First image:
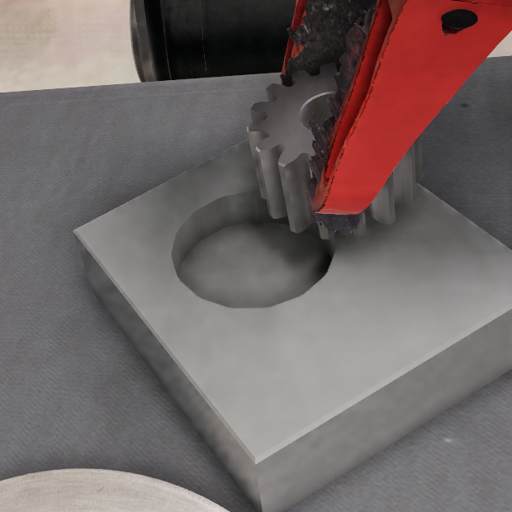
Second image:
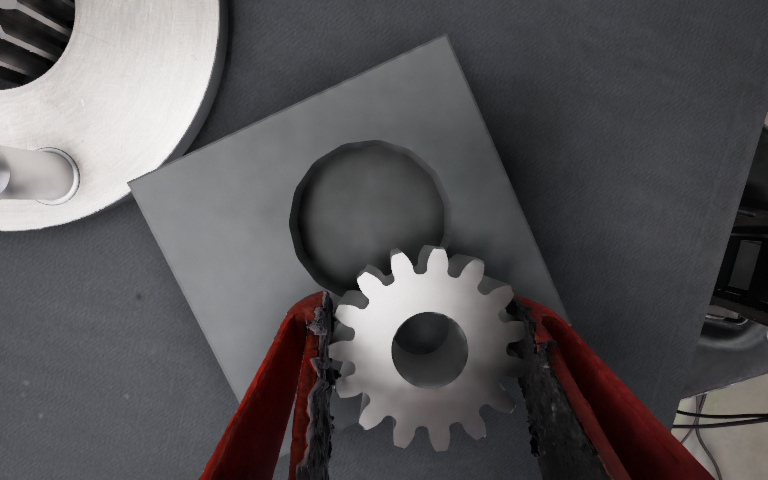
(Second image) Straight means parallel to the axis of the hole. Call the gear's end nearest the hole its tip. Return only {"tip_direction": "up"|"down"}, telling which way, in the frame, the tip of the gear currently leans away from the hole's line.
{"tip_direction": "down"}
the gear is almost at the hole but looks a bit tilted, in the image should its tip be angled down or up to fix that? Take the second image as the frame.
its tip should be angled up.
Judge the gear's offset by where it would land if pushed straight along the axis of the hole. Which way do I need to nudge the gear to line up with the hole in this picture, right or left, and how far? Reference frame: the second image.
Left, 12.8 mm
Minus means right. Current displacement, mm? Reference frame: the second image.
-12.8 mm
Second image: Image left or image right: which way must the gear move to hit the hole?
Image left
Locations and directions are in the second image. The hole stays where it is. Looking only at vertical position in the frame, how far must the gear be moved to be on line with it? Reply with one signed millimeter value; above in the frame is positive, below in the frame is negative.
+26.8 mm
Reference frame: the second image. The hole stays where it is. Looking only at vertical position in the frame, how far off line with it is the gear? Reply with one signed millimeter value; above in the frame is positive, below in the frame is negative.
-26.8 mm
